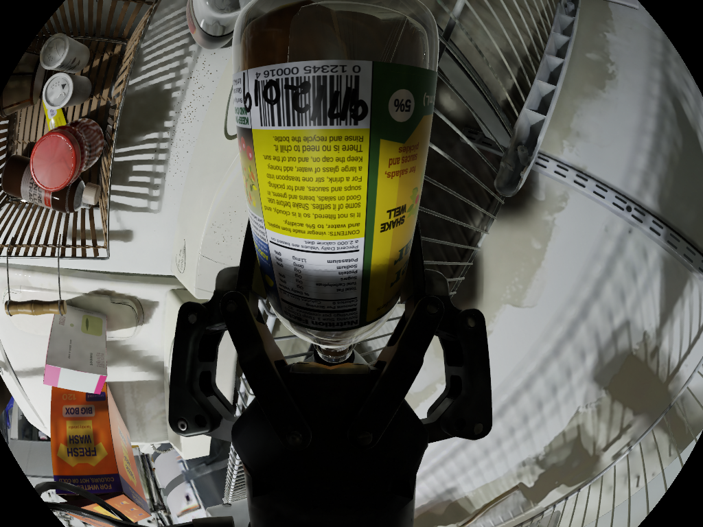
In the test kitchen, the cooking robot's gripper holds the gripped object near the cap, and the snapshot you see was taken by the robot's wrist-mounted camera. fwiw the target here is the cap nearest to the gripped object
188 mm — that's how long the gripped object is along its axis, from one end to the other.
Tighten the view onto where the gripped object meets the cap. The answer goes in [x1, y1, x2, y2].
[250, 240, 430, 420]
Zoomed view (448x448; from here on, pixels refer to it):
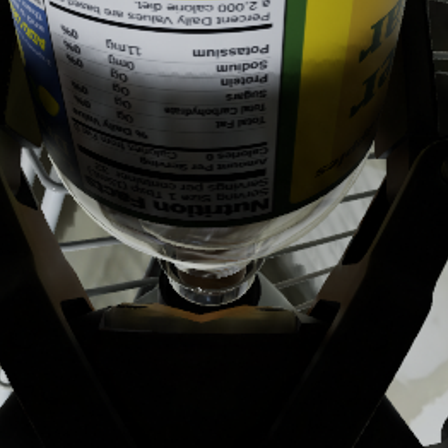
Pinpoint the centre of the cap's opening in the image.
[210, 284]
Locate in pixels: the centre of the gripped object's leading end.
[211, 269]
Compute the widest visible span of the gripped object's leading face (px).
88
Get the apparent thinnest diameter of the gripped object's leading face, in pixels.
73
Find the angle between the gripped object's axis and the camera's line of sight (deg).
32
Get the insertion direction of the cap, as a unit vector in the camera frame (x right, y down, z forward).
[-0.15, 0.82, 0.55]
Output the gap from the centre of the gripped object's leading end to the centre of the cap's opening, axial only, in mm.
9.8
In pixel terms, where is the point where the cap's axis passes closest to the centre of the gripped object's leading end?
[214, 263]
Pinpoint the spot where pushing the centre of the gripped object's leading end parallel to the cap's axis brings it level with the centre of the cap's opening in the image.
[207, 289]
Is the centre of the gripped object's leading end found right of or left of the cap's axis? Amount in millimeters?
0.4 mm left
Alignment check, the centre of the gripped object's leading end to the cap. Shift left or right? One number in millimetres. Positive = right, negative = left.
0.4
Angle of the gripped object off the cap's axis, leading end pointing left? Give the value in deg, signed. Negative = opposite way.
-6
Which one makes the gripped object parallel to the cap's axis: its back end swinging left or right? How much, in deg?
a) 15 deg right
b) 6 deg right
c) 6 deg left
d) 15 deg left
b
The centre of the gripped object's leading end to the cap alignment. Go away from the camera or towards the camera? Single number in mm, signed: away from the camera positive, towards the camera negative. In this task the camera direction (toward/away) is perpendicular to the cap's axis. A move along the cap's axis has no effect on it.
2.2
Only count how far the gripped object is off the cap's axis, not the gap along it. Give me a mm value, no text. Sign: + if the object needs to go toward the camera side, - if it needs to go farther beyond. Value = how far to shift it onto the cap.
-2.2
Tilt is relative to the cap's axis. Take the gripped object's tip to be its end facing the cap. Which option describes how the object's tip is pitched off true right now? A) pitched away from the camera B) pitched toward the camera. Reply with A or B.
A
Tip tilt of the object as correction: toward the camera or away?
As correction, the tip should be tilted 7° toward the camera.
